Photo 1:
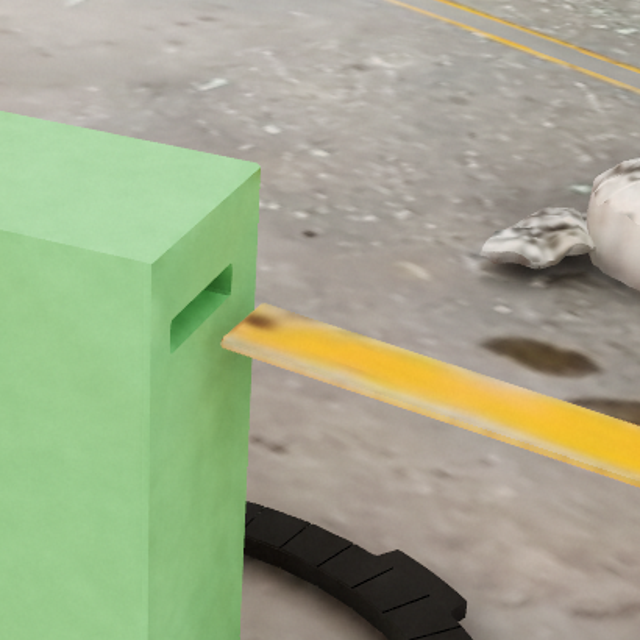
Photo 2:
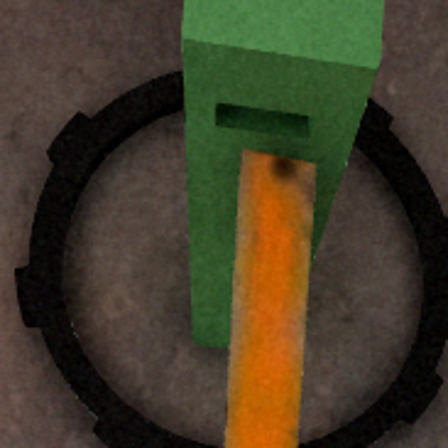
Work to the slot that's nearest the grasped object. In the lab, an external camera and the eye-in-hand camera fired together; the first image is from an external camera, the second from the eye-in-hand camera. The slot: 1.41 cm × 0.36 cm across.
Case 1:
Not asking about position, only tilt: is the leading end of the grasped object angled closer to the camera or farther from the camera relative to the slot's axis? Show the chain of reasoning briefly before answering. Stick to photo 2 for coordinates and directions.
If it were straight, the grasped object would be seen about 48° from end-on
It's seen about 54° from end-on
Its tail end leans 54 - 48 = 6° farther from the camera, so its leading end points closer to the camera
Final answer: closer
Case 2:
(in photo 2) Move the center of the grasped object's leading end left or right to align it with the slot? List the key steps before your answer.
Leading end at (279, 157), slot at (264, 121)
Gap along the axis ≈ 2.9 mm
Pushed straight in, it lands at (280, 138)
Its miss has a component of 17.5 px right
Scale that way ≈ 6.88 px/mm
Offset = 17.5 / 6.88 = 2.5 mm
Final answer: left
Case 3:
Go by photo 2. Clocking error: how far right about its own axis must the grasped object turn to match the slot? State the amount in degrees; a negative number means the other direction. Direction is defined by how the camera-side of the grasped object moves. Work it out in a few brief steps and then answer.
Across its leading end, its midline runs from (241, 149) to (315, 165)
Matched to the slot, that would run from (240, 152) to (317, 161)
So it's rolled about 7° right
Final answer: -7
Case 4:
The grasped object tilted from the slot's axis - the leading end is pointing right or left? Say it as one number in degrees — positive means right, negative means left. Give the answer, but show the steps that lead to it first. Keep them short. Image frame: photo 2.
Leading end at (279, 157)
30 mm back along its center line: (267, 366)
If it were straight, that would be at (266, 356)
The difference has a component of 2.5 px right
At about 6.77 px/mm, that's 2.5 / 6.77 = 0.4 mm
Its tail end leans asin(0.4 / 30) = 1° that way, so its leading end points left
Final answer: -1
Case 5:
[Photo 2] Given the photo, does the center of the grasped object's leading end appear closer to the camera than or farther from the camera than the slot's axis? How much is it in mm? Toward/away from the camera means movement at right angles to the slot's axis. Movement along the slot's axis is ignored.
2.5 mm farther
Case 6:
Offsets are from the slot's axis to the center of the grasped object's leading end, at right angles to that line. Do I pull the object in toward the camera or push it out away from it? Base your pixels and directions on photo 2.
Pull it in toward the camera, 2.5 mm.
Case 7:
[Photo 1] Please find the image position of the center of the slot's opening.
(201, 307)
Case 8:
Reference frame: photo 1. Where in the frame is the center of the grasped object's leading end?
(240, 323)
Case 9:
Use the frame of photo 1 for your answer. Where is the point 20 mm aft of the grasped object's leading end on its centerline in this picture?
(437, 388)
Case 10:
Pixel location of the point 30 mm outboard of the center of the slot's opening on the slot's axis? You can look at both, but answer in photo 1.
(508, 378)
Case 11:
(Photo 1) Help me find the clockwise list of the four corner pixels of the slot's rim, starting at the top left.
(170, 321), (232, 261), (231, 294), (169, 356)
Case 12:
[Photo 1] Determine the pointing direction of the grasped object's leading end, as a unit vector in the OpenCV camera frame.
[-0.92, -0.32, 0.22]
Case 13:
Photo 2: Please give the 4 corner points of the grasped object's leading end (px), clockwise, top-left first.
(242, 146), (317, 162), (314, 167), (240, 151)
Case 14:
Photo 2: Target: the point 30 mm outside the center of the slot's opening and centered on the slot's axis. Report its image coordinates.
(250, 326)
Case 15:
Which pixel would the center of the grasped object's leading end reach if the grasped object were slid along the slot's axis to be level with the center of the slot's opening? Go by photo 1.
(213, 317)
